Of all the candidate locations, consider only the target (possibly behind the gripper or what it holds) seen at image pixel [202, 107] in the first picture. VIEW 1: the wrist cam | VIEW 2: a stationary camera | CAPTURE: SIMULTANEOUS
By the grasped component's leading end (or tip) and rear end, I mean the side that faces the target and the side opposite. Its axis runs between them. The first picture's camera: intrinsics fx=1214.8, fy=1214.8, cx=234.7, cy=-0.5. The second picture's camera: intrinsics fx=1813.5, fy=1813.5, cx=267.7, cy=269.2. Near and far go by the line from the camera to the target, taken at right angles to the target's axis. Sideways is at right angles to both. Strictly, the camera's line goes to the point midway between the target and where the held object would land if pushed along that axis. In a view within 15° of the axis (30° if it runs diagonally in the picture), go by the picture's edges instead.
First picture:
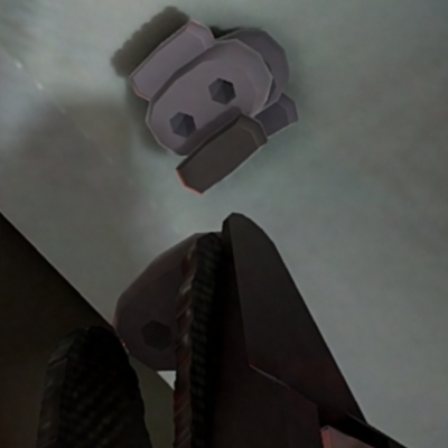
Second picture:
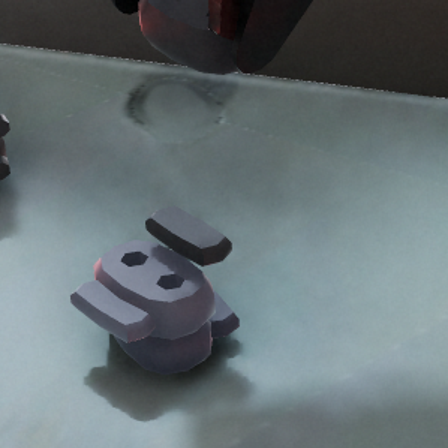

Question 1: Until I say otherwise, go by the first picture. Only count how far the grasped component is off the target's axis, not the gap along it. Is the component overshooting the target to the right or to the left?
right

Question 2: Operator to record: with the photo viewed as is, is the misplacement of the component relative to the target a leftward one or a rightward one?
Rightward

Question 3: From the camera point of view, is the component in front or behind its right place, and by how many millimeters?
Behind, 4.5 mm

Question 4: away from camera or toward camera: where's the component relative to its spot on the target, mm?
away from camera, 4.5 mm

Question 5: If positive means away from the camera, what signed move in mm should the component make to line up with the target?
-4.5 mm
